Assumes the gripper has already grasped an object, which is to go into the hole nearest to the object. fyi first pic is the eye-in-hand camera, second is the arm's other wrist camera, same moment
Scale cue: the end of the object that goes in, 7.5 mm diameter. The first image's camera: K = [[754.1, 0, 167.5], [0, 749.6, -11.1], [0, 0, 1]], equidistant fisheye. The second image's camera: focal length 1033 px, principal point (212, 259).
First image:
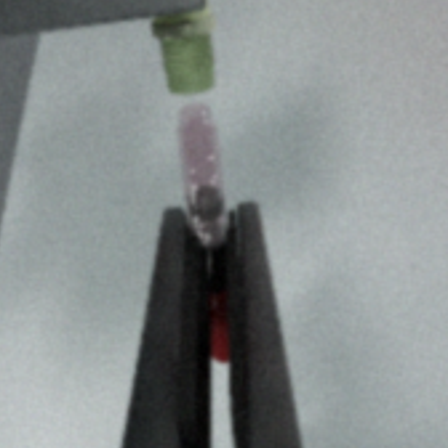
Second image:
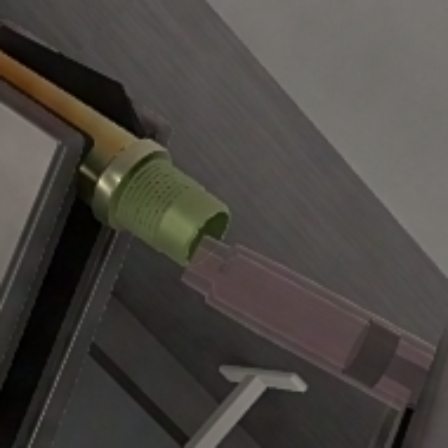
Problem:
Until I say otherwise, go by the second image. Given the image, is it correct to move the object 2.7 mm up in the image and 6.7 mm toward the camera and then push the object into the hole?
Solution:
No. That move goes the wrong way. Tilt the object's back end 7 degrees down in the image and 20 degrees toward the camera, pivoting on its leading end. Shift the object 2.7 mm up in the image and 6.7 mm away from the camera. Then slide it straight in.
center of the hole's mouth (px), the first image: (192, 88)
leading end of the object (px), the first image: (194, 112)
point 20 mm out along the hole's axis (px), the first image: (206, 191)
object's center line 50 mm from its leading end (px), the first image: (218, 298)
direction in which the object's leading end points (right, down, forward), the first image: [-0.12, -0.88, -0.46]
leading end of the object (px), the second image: (192, 257)
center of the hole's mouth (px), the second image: (208, 238)
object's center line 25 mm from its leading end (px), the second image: (401, 370)
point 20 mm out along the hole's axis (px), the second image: (352, 338)
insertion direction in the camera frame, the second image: [-0.76, -0.54, 0.35]
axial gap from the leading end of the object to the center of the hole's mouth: 2.5 mm
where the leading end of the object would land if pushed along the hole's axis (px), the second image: (175, 245)
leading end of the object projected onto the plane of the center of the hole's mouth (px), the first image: (193, 98)
